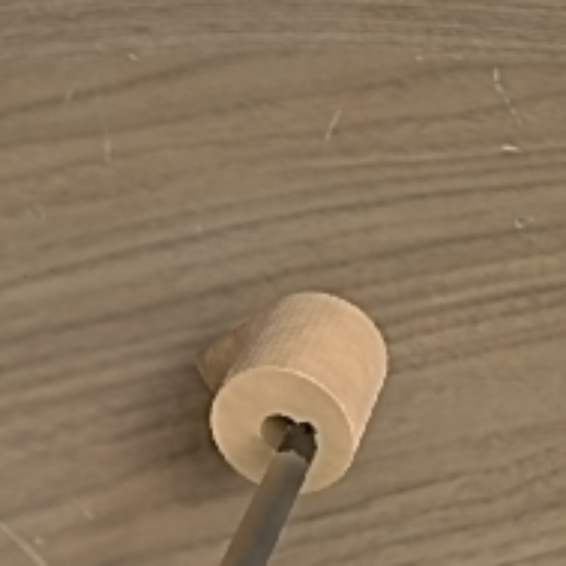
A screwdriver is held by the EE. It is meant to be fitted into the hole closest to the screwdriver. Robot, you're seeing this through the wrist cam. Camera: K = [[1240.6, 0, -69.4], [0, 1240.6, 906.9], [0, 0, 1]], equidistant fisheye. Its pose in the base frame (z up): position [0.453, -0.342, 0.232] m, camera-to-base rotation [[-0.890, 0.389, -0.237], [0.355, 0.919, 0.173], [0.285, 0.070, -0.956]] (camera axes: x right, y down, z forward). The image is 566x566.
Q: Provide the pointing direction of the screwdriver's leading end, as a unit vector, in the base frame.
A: [-0.80, -0.47, -0.36]
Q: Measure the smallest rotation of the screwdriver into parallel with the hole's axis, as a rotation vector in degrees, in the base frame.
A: [0, 0, 0]
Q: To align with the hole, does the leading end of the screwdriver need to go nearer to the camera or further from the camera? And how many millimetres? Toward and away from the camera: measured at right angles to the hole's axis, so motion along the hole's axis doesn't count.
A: 4.8 mm further
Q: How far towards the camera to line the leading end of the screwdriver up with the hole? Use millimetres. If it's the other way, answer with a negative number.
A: -4.8
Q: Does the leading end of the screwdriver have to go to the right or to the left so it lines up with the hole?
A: Left
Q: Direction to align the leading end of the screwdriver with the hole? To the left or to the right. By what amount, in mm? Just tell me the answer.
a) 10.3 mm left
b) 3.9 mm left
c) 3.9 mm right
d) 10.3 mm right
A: b
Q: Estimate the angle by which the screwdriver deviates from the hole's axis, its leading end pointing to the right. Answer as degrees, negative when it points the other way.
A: 0
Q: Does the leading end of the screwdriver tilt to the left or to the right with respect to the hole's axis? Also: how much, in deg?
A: 0°
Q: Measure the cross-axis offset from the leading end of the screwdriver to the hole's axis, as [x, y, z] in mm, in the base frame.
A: [2.7, -0.4, -5.5]
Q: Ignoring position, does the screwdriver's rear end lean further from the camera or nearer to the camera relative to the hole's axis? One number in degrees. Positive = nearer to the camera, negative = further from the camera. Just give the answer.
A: 0
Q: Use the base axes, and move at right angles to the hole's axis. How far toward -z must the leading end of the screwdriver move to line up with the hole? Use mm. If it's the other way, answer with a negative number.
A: 5.5
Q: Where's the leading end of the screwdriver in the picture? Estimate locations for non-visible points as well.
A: (308, 426)
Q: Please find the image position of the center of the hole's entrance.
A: (281, 432)
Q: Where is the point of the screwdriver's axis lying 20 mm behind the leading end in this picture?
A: (280, 486)
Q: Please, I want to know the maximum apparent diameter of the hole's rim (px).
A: 44
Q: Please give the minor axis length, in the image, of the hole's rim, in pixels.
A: 35
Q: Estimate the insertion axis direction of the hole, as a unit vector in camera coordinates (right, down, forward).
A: [0.45, -0.77, 0.46]
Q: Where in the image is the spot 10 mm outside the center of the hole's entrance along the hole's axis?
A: (266, 461)
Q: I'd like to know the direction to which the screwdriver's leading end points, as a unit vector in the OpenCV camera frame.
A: [0.44, -0.77, 0.46]
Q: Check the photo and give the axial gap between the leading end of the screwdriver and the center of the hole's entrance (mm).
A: 0.9
